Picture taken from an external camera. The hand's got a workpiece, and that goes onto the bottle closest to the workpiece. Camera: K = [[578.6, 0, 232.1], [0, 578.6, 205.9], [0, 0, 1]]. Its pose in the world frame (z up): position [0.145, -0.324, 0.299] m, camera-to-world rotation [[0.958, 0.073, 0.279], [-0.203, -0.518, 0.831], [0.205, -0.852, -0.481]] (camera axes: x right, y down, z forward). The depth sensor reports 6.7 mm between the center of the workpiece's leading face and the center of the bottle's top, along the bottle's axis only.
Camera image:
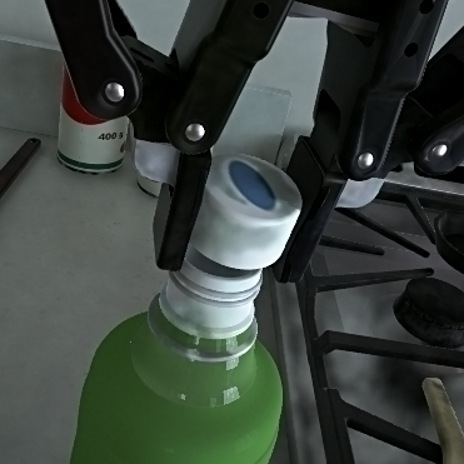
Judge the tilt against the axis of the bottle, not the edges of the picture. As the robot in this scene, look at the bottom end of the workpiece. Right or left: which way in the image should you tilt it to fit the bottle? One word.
right

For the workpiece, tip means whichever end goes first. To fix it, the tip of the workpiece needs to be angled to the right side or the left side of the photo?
It needs to be angled to the right side.

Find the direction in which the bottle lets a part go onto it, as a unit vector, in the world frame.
[0.00, 0.00, -1.00]

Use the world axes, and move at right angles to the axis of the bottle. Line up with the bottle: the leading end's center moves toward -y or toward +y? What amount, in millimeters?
-y, 1 mm

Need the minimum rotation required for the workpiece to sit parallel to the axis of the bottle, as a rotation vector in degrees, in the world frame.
[-10, -3, 0]

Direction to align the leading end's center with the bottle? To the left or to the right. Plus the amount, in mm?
Left, 2 mm

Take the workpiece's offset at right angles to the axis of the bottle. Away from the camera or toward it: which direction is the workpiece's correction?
Toward the camera.

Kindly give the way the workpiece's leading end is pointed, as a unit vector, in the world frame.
[-0.05, 0.17, -0.98]

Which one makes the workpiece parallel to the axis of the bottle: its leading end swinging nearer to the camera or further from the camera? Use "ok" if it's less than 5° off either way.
Nearer

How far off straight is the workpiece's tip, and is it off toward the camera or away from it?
8.2°, away from the camera
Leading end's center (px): (233, 230)
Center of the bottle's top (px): (219, 252)
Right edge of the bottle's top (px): (264, 263)
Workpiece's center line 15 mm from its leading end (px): (249, 190)
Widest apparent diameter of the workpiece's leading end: 106 px
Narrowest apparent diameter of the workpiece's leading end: 67 px
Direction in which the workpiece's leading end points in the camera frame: [-0.28, 0.75, 0.60]
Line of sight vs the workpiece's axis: 51.0°
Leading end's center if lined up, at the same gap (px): (224, 232)
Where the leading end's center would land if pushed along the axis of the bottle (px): (228, 250)
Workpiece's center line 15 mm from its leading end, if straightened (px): (244, 184)
